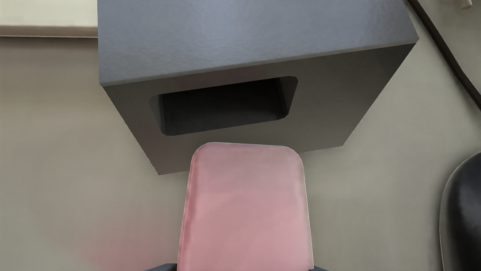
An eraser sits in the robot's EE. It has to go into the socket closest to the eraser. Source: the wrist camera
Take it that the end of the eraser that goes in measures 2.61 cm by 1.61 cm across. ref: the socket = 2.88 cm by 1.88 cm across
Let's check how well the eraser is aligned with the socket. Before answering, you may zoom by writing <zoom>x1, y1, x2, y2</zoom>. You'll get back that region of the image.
<zoom>110, 1, 380, 271</zoom>
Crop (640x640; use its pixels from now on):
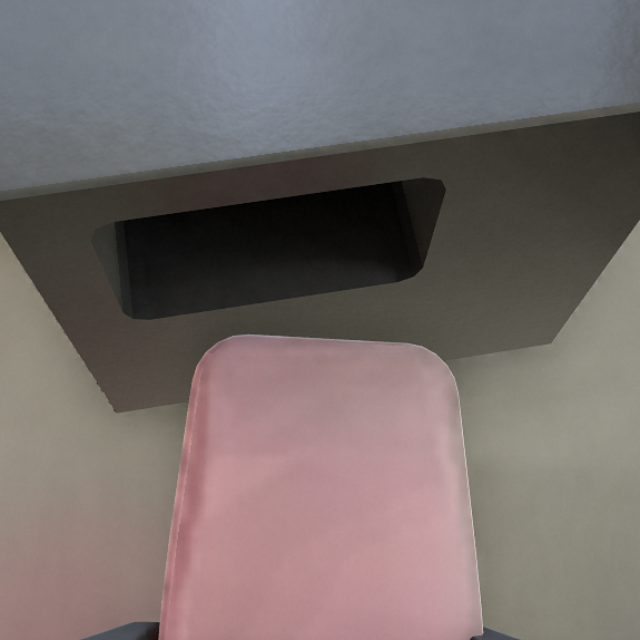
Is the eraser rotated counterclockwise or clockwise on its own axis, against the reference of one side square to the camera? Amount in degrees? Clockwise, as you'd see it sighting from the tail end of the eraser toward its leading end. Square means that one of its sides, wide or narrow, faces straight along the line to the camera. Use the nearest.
9 degrees clockwise
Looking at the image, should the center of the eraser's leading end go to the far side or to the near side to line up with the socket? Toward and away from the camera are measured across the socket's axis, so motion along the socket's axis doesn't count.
Near side
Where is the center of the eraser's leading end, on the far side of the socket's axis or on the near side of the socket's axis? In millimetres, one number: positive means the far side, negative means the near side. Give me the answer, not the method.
+6.2
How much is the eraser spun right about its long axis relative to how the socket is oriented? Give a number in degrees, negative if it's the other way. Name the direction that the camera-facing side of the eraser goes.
+7
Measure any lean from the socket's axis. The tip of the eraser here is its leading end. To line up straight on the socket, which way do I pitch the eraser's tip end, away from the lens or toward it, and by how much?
Away from the lens, 10°
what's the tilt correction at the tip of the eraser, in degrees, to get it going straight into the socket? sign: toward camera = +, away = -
-10°
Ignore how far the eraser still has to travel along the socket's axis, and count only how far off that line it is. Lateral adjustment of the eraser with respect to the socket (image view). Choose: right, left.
Left
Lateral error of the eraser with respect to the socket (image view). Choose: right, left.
Right
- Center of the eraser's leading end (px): (315, 349)
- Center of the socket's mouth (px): (273, 255)
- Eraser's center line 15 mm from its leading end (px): (314, 519)
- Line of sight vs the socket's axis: 63 degrees
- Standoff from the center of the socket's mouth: 7.0 mm
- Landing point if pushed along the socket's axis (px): (302, 281)
